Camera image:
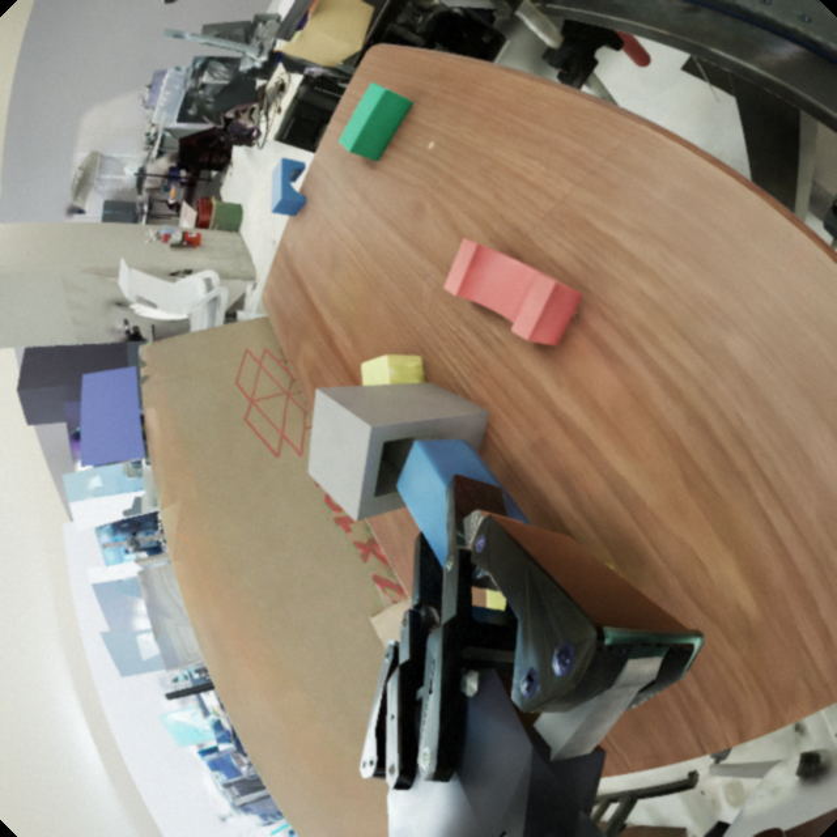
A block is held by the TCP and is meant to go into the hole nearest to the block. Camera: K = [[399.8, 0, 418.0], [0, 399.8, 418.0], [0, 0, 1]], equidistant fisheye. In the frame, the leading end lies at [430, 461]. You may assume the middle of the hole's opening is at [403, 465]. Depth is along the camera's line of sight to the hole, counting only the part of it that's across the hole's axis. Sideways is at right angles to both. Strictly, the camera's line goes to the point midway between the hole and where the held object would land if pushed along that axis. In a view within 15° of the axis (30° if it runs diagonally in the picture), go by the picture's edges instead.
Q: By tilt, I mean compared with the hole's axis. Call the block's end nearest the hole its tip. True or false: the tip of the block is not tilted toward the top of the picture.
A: False
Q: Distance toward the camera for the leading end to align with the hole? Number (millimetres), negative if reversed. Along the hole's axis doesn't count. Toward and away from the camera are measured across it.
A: 1
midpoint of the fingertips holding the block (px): [456, 512]
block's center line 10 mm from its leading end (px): [440, 476]
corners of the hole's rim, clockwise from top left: [383, 441], [432, 433], [420, 485], [373, 497]
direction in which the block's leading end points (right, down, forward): [-0.42, -0.60, 0.68]
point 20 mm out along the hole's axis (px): [431, 485]
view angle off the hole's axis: 50°
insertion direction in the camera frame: [-0.65, -0.38, 0.66]
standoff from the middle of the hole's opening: 11 mm
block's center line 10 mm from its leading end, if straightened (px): [445, 471]
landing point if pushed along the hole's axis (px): [415, 451]
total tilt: 18°
